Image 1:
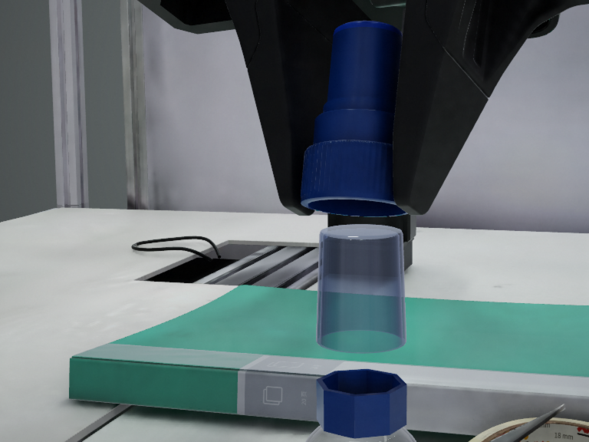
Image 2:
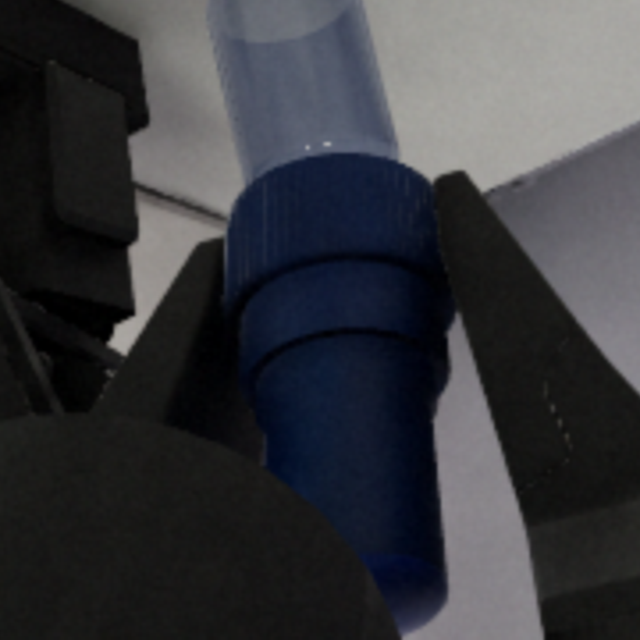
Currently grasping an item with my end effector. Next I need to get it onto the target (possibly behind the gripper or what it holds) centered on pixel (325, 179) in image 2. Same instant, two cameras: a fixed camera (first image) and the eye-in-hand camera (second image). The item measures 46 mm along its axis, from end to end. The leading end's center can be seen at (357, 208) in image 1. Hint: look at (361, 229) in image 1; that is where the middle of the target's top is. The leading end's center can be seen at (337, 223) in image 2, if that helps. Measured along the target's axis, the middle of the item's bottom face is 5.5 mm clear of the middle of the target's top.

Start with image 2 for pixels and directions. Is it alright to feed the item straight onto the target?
Not yet. Swing the item's back end 8° to the right and 15° away from the viewer, pivoting on its leading end. Shift the item 2 mm toward the viewer. Then slide it straight on.
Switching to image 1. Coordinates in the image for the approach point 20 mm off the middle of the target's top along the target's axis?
(360, 148)
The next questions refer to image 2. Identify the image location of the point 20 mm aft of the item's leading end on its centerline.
(345, 369)
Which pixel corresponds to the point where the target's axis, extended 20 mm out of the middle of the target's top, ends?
(360, 332)
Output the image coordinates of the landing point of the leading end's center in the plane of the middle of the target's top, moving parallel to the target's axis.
(328, 184)
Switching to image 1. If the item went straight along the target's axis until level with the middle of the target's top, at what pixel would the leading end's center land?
(357, 230)
